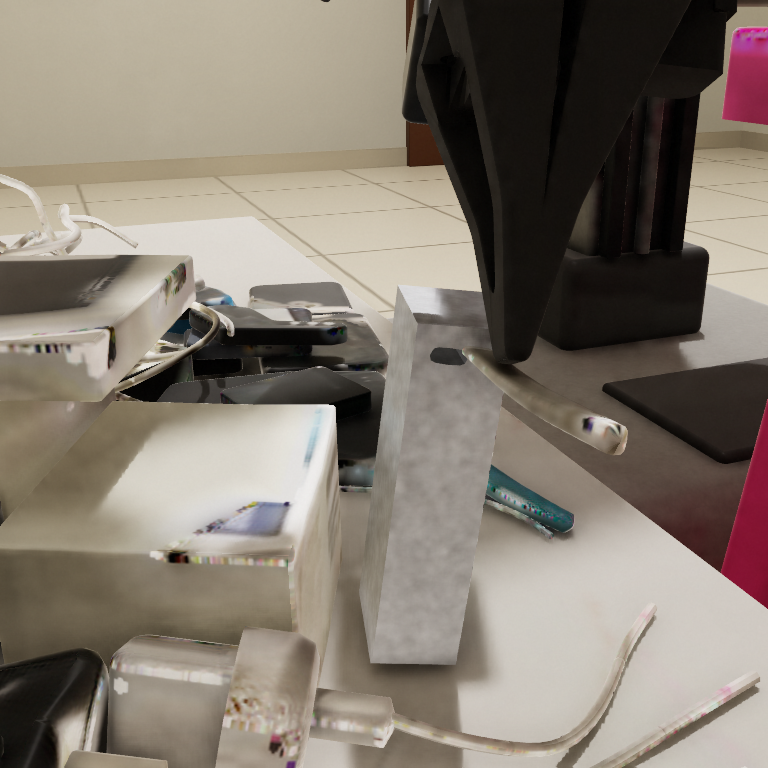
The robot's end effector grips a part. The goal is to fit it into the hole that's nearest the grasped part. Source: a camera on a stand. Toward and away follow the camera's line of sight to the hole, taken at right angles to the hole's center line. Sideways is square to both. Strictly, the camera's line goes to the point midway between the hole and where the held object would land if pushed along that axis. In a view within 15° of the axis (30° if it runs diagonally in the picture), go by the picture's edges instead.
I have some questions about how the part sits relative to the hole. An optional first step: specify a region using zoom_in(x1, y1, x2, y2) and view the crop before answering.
zoom_in(400, 300, 530, 430)
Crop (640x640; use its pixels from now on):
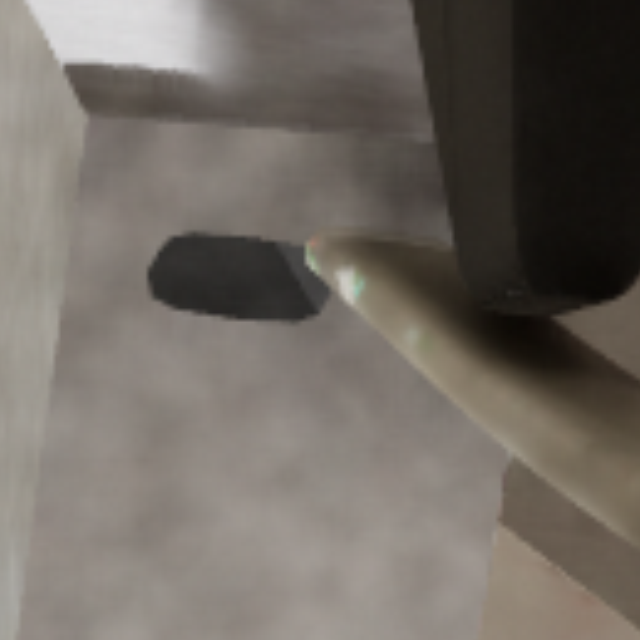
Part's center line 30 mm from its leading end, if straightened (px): (528, 487)
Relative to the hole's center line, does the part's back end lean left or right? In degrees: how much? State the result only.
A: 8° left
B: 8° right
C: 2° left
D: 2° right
B
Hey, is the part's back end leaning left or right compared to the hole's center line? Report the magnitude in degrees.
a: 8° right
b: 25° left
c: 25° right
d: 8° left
a
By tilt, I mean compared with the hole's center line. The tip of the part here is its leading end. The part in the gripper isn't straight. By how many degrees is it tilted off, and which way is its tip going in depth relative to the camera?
5°, tip away from the camera
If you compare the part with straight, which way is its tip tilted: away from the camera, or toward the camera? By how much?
Away from the camera, 5 degrees
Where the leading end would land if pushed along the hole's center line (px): (368, 240)
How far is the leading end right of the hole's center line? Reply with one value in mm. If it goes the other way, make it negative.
6.3
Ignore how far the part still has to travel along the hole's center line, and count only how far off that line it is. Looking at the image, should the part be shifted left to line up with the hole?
Yes
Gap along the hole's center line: 2.2 mm
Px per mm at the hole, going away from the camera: 18.8
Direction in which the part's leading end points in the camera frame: [-0.19, -0.22, 0.96]
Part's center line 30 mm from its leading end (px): (582, 389)
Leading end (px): (377, 254)
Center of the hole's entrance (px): (240, 278)
